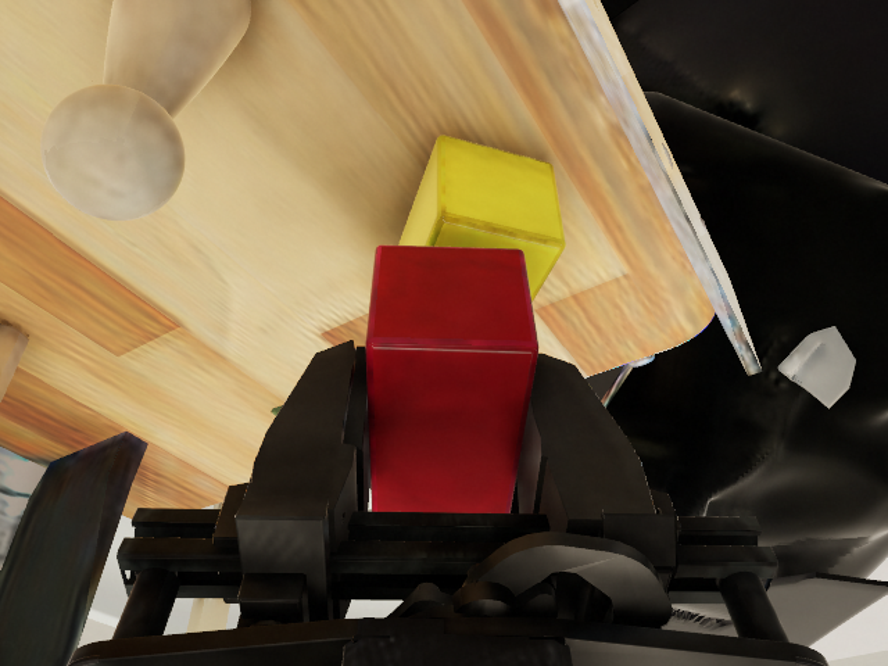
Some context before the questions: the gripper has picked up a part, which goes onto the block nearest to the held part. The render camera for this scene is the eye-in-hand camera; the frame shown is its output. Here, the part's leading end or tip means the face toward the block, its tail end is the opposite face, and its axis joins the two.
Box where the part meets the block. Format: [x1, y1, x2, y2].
[190, 0, 680, 490]
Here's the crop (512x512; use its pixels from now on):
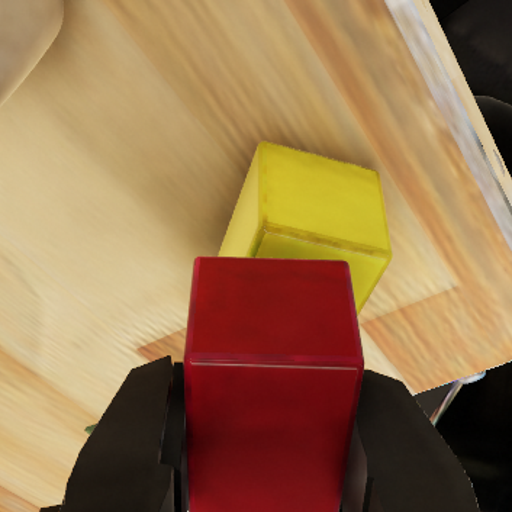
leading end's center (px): x=265, y=371
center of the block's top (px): x=281, y=336
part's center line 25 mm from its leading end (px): x=266, y=460
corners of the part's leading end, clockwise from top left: x=193, y=252, x=349, y=257, x=320, y=463, x=198, y=461
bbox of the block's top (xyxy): [188, 224, 396, 419]
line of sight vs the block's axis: 49 degrees
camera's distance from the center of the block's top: 17.6 cm
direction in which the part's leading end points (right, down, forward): [-0.01, -0.66, 0.75]
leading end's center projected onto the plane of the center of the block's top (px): x=264, y=328

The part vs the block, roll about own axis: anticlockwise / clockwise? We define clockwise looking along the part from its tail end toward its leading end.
anticlockwise

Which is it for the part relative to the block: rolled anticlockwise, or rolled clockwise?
anticlockwise

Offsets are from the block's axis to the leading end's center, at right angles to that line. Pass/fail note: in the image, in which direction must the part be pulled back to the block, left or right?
Right

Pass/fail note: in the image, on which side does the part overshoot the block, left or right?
Left

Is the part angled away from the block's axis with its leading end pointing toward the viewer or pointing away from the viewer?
away

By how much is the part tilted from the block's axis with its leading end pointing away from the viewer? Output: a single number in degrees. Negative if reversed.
8

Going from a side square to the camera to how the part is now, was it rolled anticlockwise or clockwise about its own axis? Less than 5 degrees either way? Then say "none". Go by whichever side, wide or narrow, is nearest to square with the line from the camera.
none

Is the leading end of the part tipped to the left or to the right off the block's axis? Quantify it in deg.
0 degrees

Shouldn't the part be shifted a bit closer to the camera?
No

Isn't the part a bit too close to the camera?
Yes
